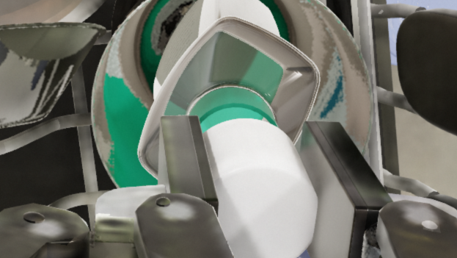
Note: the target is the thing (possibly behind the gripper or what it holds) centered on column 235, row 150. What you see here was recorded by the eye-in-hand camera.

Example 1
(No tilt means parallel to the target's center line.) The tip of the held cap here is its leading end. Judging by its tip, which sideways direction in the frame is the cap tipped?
Left
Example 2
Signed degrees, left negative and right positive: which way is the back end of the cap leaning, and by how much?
+3°
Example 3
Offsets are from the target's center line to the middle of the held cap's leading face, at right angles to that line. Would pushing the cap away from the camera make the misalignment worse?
Yes
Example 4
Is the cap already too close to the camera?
No
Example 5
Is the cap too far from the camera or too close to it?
Too far from the camera, by 2 mm.
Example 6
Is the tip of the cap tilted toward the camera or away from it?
toward
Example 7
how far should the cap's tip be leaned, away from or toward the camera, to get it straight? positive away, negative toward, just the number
+13°
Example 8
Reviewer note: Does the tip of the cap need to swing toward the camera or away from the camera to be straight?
The tip needs to swing 13° away from the camera.
